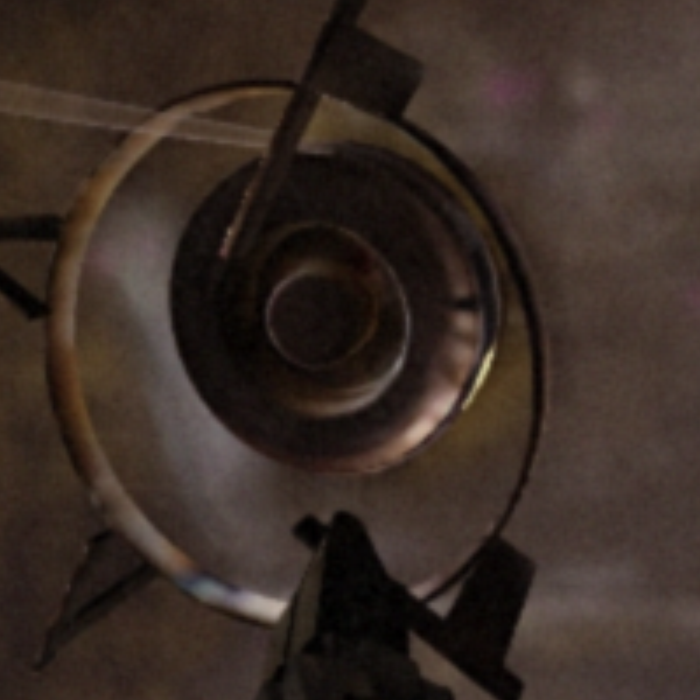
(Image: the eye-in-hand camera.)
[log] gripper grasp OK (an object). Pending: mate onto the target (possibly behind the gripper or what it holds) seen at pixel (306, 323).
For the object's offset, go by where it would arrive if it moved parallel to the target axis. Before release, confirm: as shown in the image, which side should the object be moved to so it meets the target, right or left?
Left
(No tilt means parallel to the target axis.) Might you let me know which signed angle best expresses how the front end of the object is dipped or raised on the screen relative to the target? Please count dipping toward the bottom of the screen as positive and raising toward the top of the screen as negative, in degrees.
+5.3°
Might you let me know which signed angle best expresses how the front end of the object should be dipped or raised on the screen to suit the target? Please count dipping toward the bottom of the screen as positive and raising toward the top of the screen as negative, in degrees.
-5.3°
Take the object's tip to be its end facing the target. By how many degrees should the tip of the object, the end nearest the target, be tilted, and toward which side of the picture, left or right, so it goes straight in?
2.5° to the left
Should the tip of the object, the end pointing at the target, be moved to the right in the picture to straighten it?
No
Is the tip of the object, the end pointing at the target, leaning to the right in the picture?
Yes
